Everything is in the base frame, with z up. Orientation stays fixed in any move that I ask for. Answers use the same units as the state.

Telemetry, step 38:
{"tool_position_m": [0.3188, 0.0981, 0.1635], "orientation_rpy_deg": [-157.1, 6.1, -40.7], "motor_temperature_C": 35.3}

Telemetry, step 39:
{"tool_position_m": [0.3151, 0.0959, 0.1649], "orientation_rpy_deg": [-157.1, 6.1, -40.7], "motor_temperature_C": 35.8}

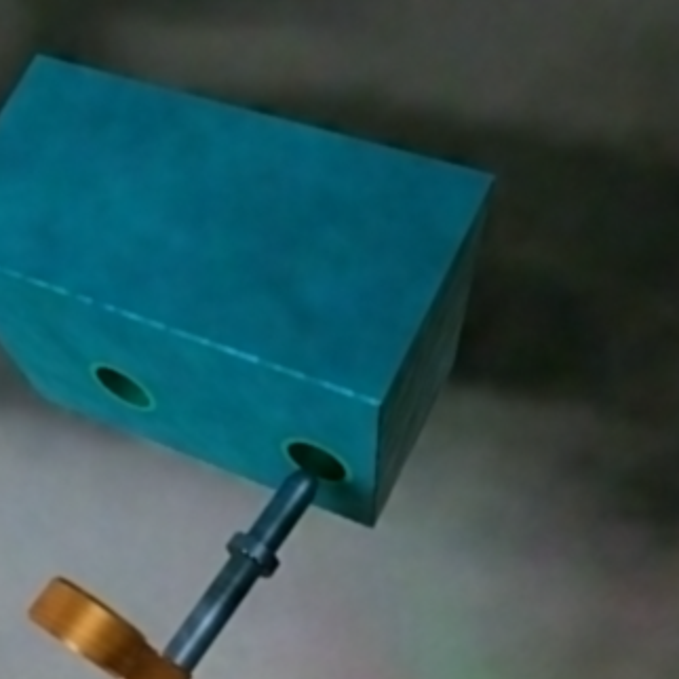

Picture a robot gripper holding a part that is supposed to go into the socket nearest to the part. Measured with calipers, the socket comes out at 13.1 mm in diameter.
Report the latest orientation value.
[-157.1, 6.1, -40.7]

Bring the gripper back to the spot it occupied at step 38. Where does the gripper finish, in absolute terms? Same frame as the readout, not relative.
[0.3188, 0.0981, 0.1635]
